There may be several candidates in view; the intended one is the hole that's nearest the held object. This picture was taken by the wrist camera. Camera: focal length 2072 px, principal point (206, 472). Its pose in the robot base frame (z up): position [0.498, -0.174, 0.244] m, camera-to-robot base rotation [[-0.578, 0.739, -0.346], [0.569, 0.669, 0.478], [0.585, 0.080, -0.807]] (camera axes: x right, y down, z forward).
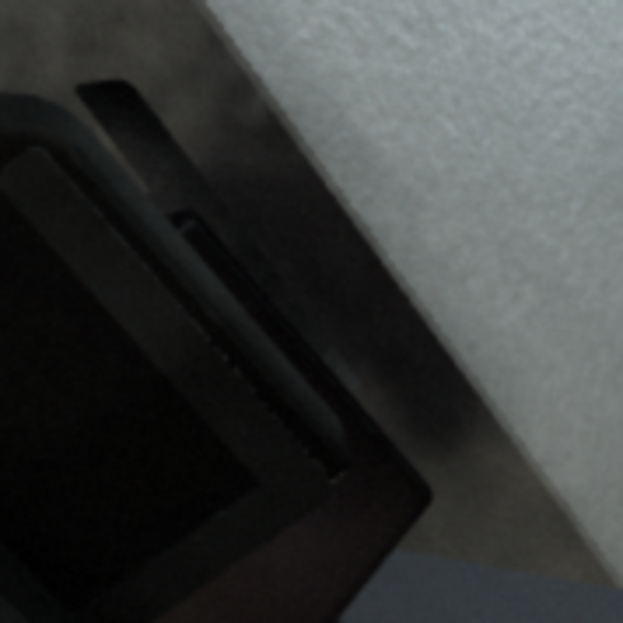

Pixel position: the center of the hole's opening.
(221, 242)

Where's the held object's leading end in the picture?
(299, 353)

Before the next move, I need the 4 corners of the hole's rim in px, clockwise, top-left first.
(67, 84), (128, 77), (366, 390), (302, 384)

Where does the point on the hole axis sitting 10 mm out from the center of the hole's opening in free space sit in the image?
(157, 319)

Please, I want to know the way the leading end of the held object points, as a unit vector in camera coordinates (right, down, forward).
[0.62, -0.73, 0.29]

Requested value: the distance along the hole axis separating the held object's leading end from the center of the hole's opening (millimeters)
3.1

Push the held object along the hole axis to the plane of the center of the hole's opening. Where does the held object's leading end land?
(318, 329)

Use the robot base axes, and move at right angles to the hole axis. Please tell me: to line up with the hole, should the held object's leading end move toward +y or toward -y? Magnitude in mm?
11.3 mm -y

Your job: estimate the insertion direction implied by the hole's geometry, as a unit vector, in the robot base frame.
[-1.00, 0.00, 0.00]

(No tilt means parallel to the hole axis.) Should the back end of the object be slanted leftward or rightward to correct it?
It should be slanted rightward.

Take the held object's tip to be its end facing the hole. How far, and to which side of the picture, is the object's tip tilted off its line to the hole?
2.0° to the right

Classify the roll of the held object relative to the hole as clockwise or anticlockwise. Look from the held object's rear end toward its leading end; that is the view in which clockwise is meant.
anticlockwise

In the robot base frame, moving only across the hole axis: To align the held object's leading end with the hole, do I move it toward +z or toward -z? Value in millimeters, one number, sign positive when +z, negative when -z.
-4.4

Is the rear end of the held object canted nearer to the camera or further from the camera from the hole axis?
further

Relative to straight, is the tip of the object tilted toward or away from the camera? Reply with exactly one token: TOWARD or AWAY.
TOWARD

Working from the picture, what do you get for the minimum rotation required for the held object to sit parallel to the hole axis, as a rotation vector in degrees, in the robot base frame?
[0, -4, 0]

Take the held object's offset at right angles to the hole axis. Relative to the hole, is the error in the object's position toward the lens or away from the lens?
Away from the lens

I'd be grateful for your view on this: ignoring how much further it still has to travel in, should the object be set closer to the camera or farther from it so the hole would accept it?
closer
